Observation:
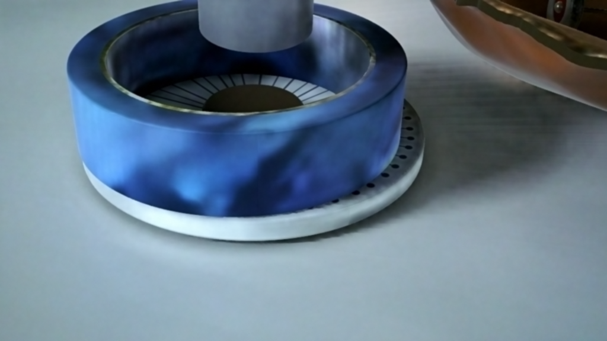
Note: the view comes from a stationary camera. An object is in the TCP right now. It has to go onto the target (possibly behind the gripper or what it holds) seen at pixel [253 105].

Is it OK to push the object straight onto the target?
No. Tilt the object's back end 5° away from the camera, pivoting on its bottom. Move the object 1 mm left and 4 mm toward the camera. Then slide it straight on.
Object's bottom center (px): x=256, y=25
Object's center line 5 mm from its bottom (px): x=256, y=8
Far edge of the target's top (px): x=253, y=82
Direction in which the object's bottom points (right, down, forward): [-0.04, 0.80, 0.60]
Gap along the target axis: 23 mm
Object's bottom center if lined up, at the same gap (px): x=252, y=30
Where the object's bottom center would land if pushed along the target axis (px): x=256, y=98
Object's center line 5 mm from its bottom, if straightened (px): x=255, y=8
